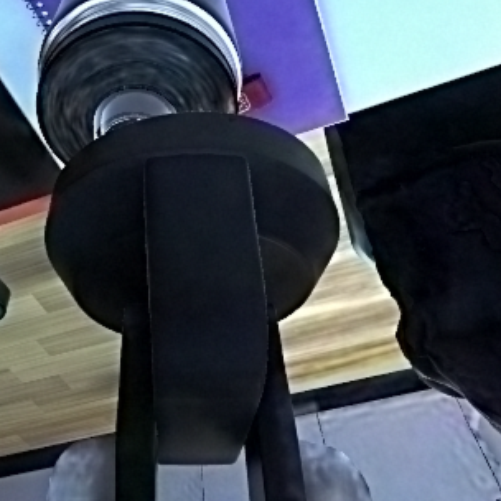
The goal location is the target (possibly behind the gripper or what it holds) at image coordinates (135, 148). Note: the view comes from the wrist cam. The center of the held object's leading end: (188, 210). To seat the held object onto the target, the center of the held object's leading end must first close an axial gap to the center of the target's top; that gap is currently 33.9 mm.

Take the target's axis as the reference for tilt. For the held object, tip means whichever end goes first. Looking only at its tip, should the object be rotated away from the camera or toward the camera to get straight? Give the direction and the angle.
Away from the camera, 10°

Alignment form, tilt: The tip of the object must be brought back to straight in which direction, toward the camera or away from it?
The tip must be brought back 10° away from the camera.

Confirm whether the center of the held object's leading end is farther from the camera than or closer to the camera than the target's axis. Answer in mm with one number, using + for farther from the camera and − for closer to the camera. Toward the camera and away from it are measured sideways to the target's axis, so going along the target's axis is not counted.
-3.7

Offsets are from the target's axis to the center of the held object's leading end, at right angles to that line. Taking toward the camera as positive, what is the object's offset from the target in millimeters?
3.7 mm
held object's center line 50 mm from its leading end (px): (201, 406)
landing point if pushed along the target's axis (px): (184, 139)
